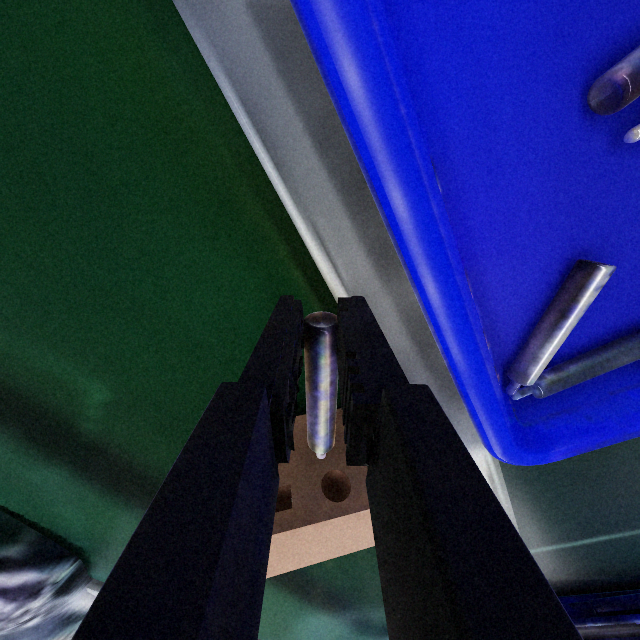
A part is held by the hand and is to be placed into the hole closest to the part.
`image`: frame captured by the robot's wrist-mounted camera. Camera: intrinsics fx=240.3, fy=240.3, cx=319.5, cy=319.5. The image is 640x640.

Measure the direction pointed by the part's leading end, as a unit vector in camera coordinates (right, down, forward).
[0.00, 0.87, 0.49]
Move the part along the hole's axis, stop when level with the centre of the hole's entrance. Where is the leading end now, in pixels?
(320, 475)
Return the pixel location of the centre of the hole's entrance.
(336, 485)
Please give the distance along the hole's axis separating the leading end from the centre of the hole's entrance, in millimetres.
14.2 mm
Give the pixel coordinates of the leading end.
(321, 456)
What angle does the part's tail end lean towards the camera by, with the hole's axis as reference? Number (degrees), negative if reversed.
1
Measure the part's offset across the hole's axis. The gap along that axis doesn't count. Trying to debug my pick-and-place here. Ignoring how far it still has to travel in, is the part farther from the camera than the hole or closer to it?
Farther
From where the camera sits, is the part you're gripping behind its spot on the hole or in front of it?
Behind
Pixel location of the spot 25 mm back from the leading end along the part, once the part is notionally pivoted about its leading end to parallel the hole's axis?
(322, 414)
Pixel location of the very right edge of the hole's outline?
(351, 486)
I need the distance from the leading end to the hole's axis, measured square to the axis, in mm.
7.8 mm
